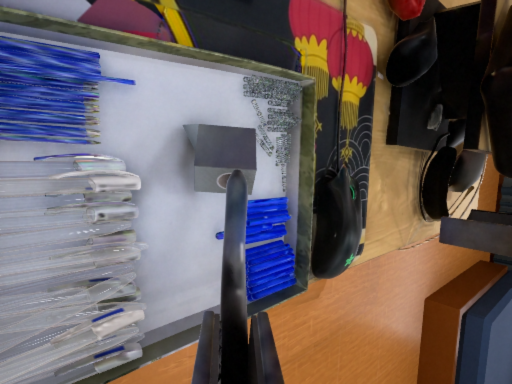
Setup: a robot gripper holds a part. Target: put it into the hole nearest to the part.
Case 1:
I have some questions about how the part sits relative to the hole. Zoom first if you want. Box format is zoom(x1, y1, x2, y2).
zoom(140, 80, 310, 250)
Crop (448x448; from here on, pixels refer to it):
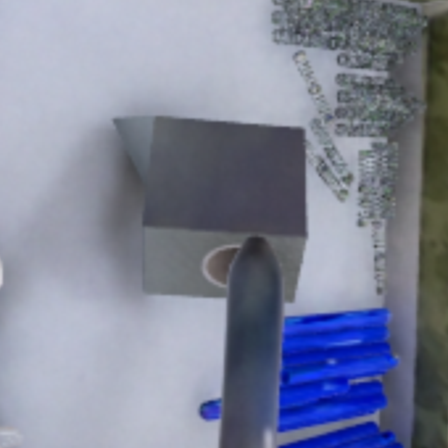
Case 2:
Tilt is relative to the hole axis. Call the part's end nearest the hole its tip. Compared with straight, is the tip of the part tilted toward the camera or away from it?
The tip is tilted 6° away from the camera.
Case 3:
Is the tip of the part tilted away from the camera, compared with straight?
Yes
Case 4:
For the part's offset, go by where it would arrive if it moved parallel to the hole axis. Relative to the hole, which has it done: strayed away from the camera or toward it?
toward
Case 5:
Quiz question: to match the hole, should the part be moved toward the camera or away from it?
Away from it
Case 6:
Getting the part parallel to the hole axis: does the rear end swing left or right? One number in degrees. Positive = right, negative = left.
0
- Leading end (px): (256, 244)
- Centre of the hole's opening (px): (236, 267)
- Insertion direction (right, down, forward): [-0.02, -0.81, 0.59]
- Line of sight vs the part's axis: 45°
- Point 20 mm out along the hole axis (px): (234, 331)
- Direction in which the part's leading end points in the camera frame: [-0.02, -0.74, 0.67]
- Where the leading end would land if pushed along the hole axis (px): (256, 213)
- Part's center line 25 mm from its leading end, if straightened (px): (254, 332)
